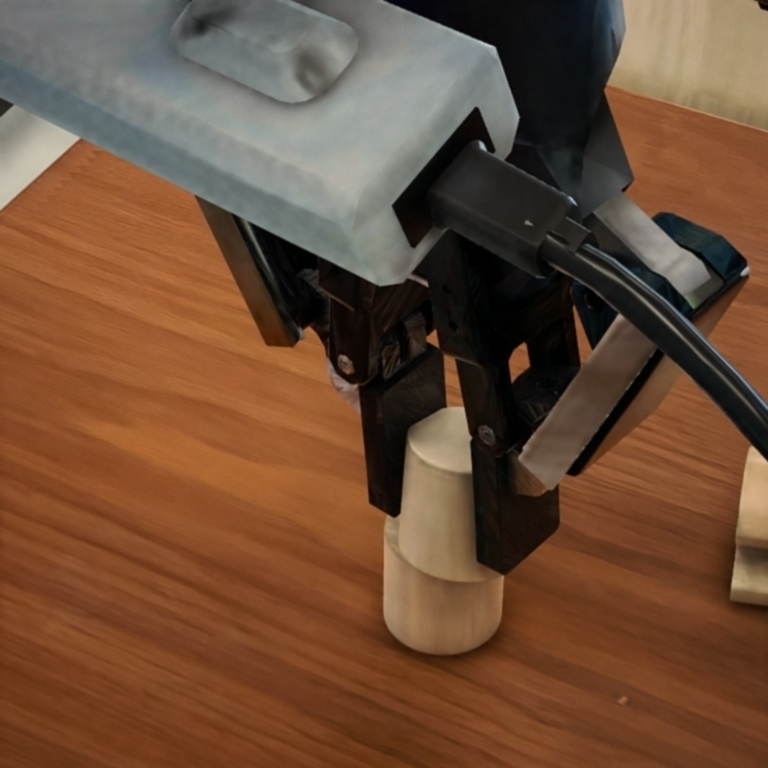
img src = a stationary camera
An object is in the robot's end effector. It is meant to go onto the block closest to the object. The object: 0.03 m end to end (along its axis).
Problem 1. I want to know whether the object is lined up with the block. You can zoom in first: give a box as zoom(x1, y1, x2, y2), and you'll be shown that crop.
zoom(310, 400, 640, 730)
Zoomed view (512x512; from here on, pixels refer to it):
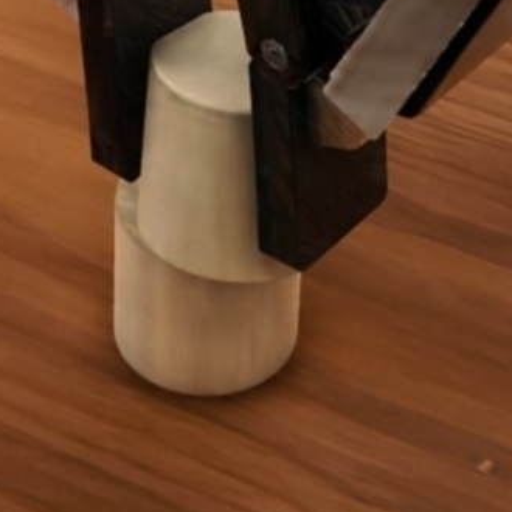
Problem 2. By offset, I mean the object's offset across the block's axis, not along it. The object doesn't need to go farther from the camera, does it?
Yes, it does.
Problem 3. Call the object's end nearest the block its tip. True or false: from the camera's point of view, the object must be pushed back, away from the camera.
True
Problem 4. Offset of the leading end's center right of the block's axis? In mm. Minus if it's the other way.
+3.6
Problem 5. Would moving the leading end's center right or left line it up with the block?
Left
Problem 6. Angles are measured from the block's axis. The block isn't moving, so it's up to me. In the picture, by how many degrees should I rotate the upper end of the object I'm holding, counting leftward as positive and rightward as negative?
3°
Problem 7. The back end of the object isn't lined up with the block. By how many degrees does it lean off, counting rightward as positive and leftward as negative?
+3°
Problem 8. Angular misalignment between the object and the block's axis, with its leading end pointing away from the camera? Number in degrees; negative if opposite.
-10
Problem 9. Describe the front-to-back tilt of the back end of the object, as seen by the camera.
Leaning away from the camera
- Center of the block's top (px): [209, 195]
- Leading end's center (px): [233, 229]
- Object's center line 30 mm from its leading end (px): [248, 59]
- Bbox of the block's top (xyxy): [114, 130, 304, 263]
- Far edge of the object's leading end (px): [233, 174]
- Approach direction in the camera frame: [0.01, 0.76, 0.66]
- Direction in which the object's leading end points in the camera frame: [-0.06, 0.86, 0.51]
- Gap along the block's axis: 2.9 mm
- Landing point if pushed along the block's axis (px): [233, 242]
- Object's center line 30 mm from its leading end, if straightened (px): [236, 80]
